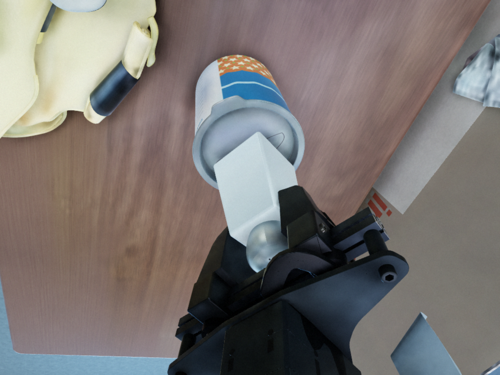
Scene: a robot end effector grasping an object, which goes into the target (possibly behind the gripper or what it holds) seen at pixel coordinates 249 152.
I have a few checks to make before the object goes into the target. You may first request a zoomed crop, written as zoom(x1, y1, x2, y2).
zoom(100, 40, 330, 270)
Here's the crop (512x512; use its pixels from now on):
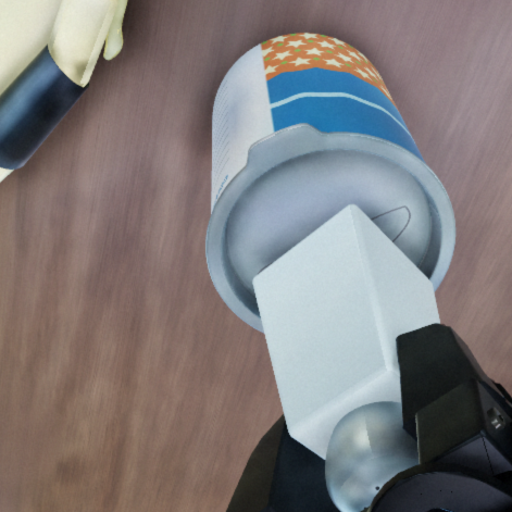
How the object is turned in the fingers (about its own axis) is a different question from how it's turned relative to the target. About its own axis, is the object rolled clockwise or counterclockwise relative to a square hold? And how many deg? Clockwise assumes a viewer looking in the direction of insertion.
0°
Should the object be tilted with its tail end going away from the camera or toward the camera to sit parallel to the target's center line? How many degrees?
Toward, 2°
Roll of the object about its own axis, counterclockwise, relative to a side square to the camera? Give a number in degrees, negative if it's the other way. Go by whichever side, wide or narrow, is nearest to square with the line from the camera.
+29
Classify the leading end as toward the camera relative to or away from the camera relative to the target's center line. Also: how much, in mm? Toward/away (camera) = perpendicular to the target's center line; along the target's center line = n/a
Away, 8.3 mm
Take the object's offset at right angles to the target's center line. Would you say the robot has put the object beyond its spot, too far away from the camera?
Yes
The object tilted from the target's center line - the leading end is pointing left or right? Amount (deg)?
0°
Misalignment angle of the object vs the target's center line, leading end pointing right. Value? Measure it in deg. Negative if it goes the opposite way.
0
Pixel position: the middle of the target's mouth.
[332, 251]
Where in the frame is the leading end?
[343, 280]
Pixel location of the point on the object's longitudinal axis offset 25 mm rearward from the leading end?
[357, 341]
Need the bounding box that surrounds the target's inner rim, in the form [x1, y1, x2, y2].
[222, 150, 440, 335]
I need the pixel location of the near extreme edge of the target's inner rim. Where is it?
[311, 152]
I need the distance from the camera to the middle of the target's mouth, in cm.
20.7 cm
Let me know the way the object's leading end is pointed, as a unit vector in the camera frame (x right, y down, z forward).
[-0.12, -0.65, 0.75]
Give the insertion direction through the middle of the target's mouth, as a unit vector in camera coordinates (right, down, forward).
[-0.11, -0.63, 0.77]
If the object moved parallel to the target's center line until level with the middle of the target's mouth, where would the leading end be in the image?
[342, 275]
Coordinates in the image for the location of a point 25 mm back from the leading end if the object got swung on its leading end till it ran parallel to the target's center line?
[356, 339]
